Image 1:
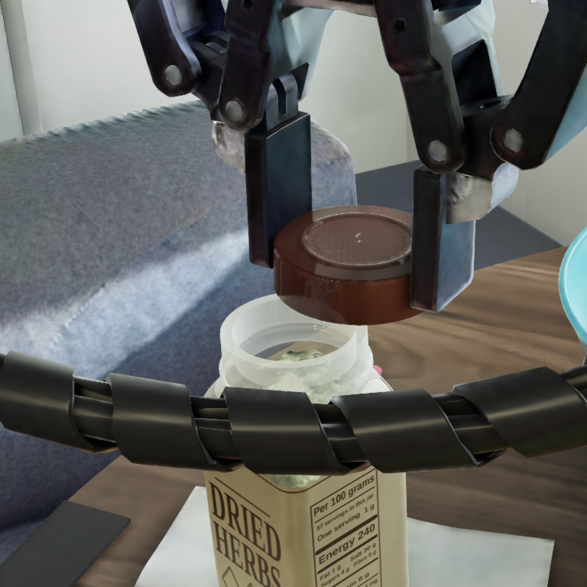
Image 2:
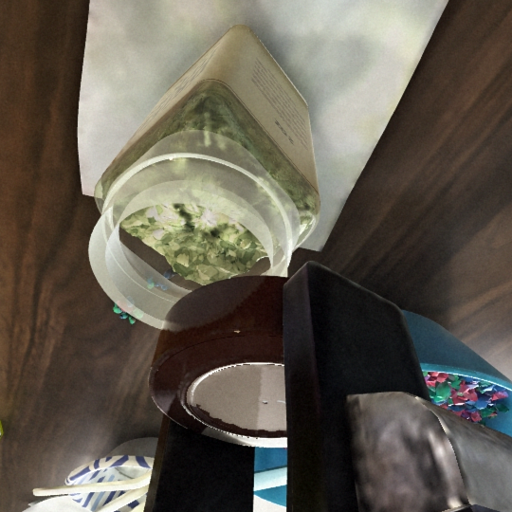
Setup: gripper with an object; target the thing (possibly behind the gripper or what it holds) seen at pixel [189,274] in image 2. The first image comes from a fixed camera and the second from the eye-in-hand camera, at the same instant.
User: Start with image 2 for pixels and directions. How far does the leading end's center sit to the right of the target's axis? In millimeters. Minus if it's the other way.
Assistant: 17.7

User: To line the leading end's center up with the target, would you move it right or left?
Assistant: left

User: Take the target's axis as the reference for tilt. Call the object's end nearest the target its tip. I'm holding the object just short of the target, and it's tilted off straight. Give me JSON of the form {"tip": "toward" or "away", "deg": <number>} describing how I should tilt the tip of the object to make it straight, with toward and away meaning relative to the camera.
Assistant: {"tip": "away", "deg": 3}

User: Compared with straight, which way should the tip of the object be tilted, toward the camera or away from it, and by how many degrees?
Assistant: Away from the camera, 3°

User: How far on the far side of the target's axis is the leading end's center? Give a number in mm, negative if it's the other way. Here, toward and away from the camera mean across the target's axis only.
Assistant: 14.9

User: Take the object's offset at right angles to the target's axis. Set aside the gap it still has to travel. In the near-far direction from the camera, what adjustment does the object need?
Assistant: Move it nearer the camera.
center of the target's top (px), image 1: [293, 327]
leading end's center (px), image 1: [358, 282]
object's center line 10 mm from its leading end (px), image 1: [359, 248]
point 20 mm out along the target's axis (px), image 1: [288, 258]
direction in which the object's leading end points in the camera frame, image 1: [0.00, 0.87, 0.49]
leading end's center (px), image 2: [267, 348]
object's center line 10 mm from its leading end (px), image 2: [265, 391]
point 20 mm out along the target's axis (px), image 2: [165, 360]
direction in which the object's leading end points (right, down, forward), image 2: [0.04, -0.69, 0.73]
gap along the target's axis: 3.5 mm
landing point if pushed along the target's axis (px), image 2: [267, 335]
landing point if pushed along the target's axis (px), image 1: [358, 294]

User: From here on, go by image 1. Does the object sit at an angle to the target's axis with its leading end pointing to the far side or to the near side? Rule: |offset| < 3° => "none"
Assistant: none

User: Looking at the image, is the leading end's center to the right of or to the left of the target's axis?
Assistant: right

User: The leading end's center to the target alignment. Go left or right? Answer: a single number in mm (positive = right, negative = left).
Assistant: -17.2
